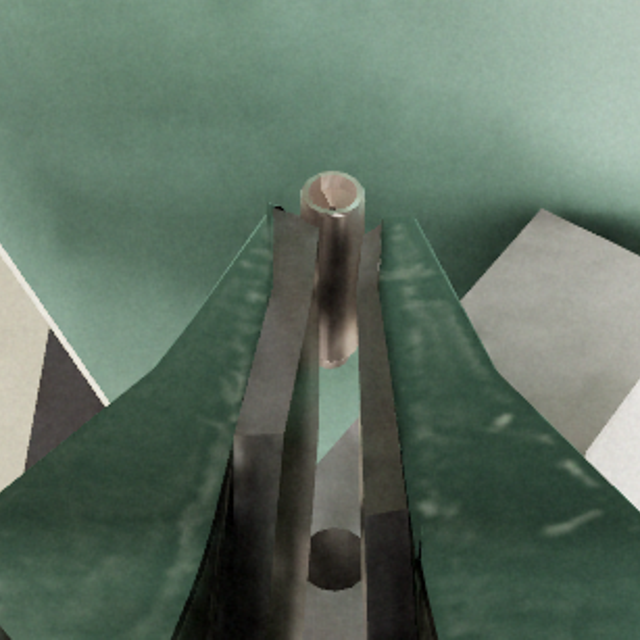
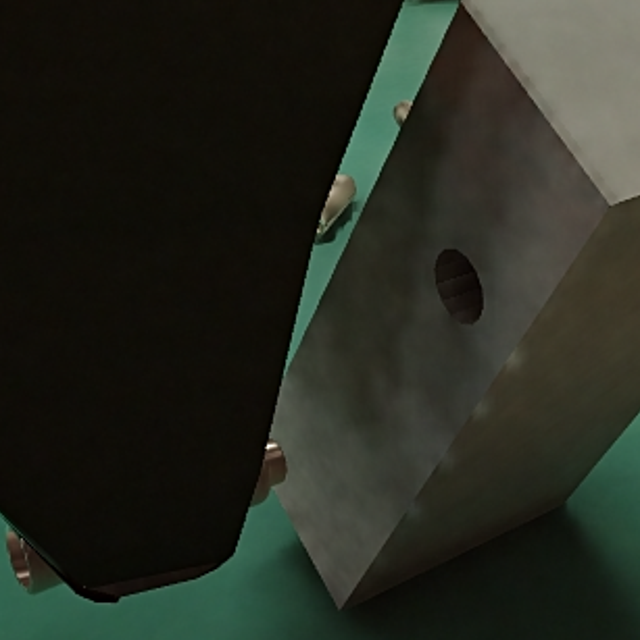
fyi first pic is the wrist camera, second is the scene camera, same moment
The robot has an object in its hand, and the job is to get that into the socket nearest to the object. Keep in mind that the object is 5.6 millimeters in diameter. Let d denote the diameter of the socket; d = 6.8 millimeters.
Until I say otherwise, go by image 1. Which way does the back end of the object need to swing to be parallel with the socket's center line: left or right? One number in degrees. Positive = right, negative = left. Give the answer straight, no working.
-1
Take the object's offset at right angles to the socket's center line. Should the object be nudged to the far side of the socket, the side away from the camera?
No
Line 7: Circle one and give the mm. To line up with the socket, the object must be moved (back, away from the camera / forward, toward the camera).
Forward, toward the camera, 9.0 mm
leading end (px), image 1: (329, 354)
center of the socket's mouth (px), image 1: (334, 559)
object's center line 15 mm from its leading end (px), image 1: (331, 241)
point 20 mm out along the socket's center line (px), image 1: (332, 426)
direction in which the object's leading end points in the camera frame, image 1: [-0.01, 0.79, 0.61]
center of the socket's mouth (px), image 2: (458, 286)
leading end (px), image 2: (277, 459)
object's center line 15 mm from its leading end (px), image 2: (98, 528)
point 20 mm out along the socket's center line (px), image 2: (251, 360)
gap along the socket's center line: 18.7 mm
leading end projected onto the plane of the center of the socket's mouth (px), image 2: (464, 383)
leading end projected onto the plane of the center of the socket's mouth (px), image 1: (331, 478)
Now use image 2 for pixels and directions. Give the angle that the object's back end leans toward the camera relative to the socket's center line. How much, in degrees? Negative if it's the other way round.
-1
